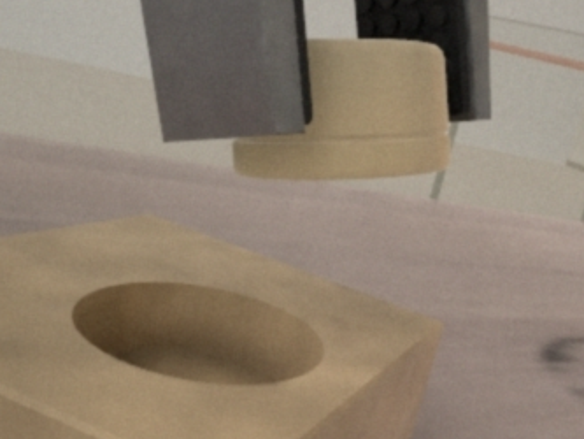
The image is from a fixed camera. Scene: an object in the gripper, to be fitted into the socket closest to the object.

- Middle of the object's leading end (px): (344, 169)
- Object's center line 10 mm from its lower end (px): (341, 98)
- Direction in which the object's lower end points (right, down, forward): [0.01, 0.99, 0.14]
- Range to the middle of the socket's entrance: 10.5 cm
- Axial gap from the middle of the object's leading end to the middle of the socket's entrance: 0.022 m
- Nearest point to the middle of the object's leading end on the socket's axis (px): (245, 160)
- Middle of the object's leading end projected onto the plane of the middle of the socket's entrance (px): (306, 315)
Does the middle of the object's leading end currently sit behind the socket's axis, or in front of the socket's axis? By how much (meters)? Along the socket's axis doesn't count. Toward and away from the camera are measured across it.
0.012 m behind
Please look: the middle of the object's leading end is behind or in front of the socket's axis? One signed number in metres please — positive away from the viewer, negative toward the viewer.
0.012
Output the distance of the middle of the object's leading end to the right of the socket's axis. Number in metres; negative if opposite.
0.013
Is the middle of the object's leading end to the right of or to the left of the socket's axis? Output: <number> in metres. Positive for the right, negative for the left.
0.013
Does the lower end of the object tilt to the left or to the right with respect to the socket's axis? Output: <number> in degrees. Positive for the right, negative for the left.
16
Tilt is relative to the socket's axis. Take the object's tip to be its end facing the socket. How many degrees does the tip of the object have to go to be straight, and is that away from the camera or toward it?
5°, away from the camera
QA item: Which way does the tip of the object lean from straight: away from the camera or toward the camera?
The tip leans 5° toward the camera.
